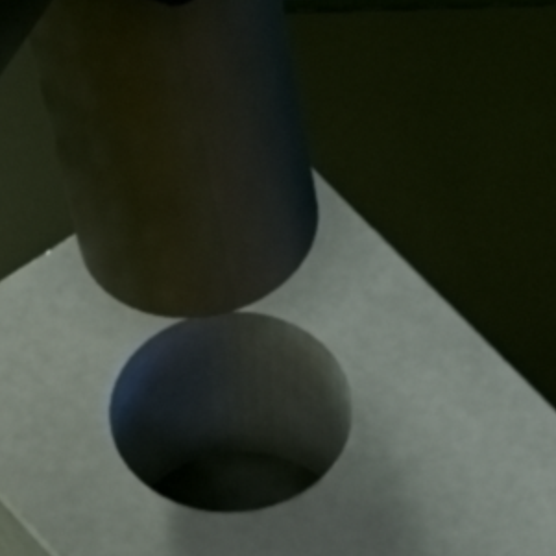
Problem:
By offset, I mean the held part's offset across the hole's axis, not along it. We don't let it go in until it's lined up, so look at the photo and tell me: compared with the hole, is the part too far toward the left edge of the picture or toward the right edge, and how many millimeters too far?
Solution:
Toward the left edge, 2.1 mm

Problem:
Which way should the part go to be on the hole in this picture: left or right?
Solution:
right

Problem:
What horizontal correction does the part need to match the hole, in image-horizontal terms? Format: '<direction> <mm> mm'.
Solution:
right 2.1 mm

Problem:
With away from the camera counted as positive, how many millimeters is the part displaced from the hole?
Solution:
2.0 mm

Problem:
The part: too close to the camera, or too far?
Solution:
Too far

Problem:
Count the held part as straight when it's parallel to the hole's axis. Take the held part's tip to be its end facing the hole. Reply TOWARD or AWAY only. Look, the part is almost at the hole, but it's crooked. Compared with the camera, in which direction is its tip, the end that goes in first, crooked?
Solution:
TOWARD

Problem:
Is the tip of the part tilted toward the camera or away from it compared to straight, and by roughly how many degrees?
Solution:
Toward the camera, 4°

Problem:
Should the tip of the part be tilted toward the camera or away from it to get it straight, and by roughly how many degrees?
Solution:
Away from the camera, 4°

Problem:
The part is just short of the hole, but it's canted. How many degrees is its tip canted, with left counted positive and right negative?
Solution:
-5°
